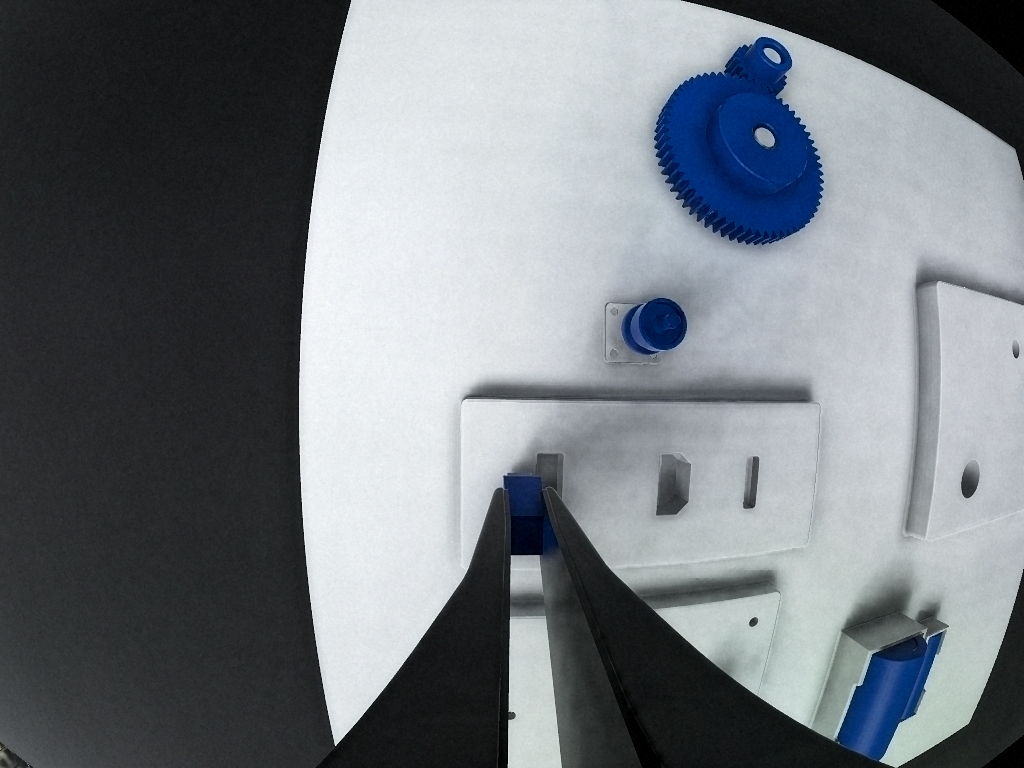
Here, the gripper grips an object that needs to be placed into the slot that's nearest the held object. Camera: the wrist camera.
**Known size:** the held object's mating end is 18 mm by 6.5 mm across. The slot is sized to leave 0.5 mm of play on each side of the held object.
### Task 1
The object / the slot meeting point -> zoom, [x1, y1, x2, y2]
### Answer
[430, 410, 590, 570]
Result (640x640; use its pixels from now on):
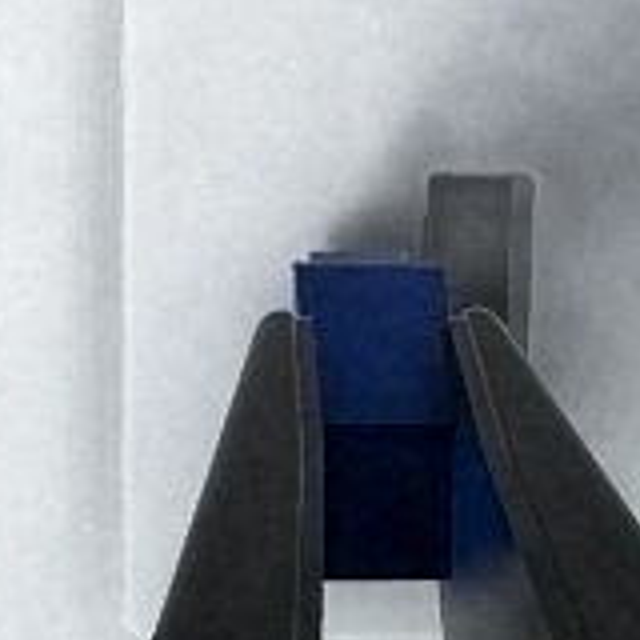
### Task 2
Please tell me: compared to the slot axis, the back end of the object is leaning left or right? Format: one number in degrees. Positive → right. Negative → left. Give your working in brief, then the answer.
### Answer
Leading end at (353, 377)
20 mm back along its center line: (375, 469)
If it were straight, that would be at (374, 463)
The difference has a component of 1.2 px right
At about 16.98 px/mm, that's 1.2 / 16.98 = 0.1 mm
Its back end leans asin(0.1 / 20) = 0° that way
So: 0
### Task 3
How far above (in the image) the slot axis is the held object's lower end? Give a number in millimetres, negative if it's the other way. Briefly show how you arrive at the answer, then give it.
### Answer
Leading end at (353, 377), slot at (476, 311)
Gap along the axis ≈ 1.6 mm
Pushed straight in, it lands at (352, 371)
Its miss has a component of 58.6 px toward the bottom of the picture
Scale that way ≈ 13.81 px/mm
Offset = 58.6 / 13.81 = 4.2 mm
So: -4.2
